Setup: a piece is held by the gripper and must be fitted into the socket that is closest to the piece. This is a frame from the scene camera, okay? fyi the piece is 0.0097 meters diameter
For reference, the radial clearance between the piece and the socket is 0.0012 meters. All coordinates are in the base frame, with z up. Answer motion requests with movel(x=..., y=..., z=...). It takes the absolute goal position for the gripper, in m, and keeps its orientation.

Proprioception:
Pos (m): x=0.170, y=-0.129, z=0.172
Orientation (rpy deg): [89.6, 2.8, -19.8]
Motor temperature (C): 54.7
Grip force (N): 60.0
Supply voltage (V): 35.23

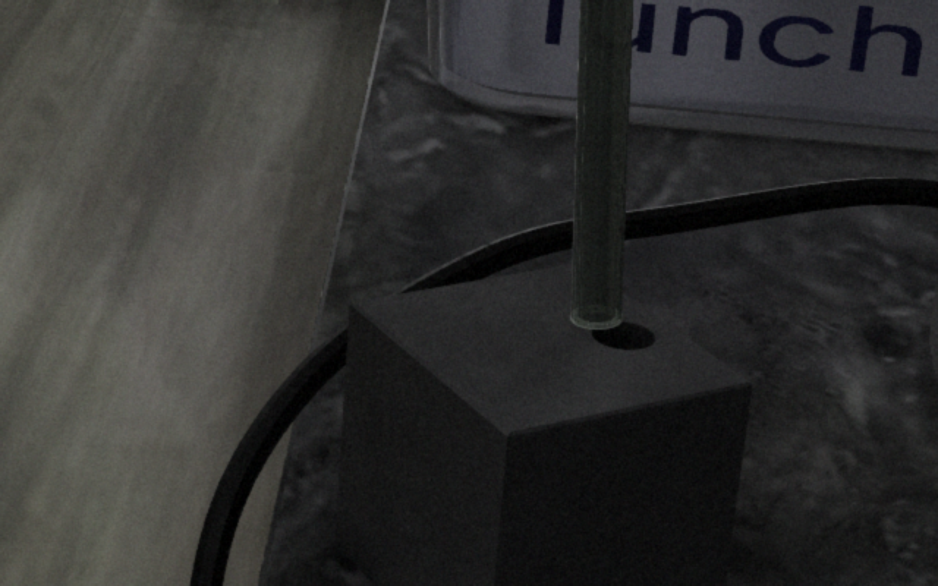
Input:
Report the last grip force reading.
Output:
60.0 N

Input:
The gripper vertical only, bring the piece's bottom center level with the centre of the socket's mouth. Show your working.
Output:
Now at x=0.170, y=-0.129, z=0.172
Move by x=0.000, y=0.000, z=-0.002
x: 0.170 + 0.000 = 0.170
y: -0.129 + 0.000 = -0.129
z: 0.172 - 0.002 = 0.170
Final answer: movel(x=0.170, y=-0.129, z=0.170)
